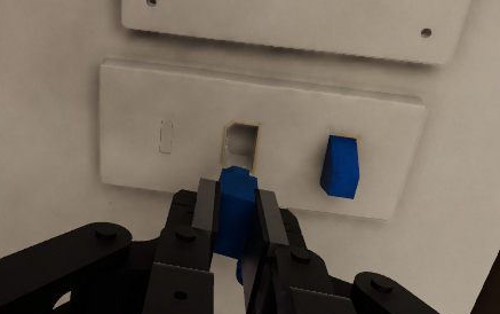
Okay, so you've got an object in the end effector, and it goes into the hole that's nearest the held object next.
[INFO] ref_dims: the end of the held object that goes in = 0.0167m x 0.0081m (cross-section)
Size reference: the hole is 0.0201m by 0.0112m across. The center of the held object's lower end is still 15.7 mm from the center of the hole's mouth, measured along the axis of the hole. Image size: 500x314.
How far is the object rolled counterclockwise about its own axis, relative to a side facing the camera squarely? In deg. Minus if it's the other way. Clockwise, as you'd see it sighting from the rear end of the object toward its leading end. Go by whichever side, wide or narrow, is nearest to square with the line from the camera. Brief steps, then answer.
Across its leading end, its midline runs from [220, 184] to [242, 190]
Square to the camera, that would run from [220, 186] to [242, 187]
So it's rolled about 16° clockwise
Final answer: -16
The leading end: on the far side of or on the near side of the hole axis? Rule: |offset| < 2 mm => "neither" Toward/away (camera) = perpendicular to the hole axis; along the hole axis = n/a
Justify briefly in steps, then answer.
Leading end at [231, 187], hole at [240, 148]
Gap along the axis ≈ 15.7 mm
Pushed straight in, it lands at [233, 163]
Its miss has a component of 16.1 px to the far side
Scale that way ≈ 2.29 px/mm
Offset = 16.1 / 2.29 = 7.0 mm
Final answer: Far side
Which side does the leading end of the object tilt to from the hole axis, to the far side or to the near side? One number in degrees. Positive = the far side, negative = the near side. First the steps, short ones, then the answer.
Leading end at [231, 187]
20 mm back along its center line: [231, 216]
If it were straight, that would be at [228, 222]
The difference has a component of 5.8 px to the near side
At about 2.55 px/mm, that's 5.8 / 2.55 = 2.3 mm
Its rear end leans asin(2.3 / 20) = 7° that way, so its leading end points to the far side
Final answer: 7
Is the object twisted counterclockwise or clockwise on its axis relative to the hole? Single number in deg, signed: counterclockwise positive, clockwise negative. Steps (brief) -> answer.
Across its leading end, its midline runs from [220, 184] to [242, 190]
Matched to the hole, that would run from [220, 186] to [242, 188]
So it's rolled about 11° clockwise
Final answer: -11
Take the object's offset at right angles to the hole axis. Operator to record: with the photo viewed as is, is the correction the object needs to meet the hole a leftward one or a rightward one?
Rightward
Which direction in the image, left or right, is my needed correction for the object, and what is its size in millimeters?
Right, 1.9 mm
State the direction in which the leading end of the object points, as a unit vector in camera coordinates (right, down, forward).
[0.05, -0.34, 0.94]
